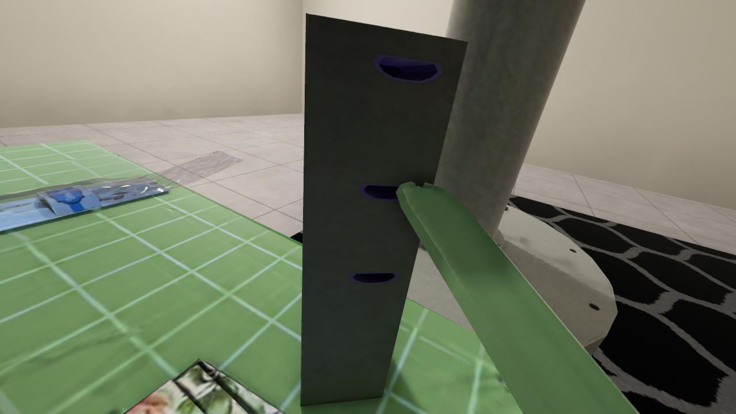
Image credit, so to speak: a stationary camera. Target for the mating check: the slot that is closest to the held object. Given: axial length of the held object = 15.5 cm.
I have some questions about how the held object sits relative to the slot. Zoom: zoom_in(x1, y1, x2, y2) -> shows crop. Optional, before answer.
zoom_in(240, 34, 620, 414)
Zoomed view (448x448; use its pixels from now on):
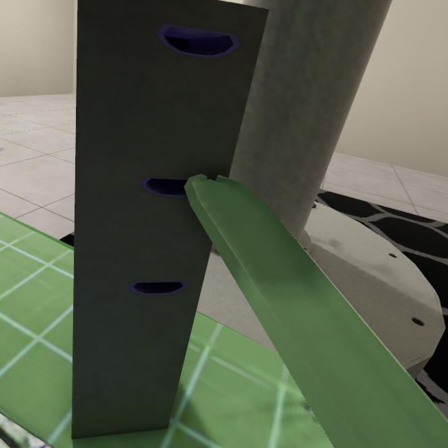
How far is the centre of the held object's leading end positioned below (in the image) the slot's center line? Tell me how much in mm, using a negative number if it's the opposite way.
-8.5
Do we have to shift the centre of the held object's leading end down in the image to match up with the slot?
Yes
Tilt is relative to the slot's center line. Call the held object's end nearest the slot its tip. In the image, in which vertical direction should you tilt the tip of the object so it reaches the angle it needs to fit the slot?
Down
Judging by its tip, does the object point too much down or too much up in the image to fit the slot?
up
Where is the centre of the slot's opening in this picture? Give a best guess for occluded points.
[174, 187]
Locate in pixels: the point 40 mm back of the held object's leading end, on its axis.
[326, 343]
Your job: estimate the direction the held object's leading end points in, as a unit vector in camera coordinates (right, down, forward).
[-0.15, -0.50, 0.85]
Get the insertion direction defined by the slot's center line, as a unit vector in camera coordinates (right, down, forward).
[-0.16, -0.45, 0.88]
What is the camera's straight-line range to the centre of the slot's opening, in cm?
8.4 cm
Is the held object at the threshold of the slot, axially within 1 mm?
No
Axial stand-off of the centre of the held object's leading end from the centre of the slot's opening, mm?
15.8 mm
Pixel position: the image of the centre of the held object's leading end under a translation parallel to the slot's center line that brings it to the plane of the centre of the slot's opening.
[188, 156]
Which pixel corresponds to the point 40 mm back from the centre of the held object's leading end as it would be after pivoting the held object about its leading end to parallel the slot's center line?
[337, 327]
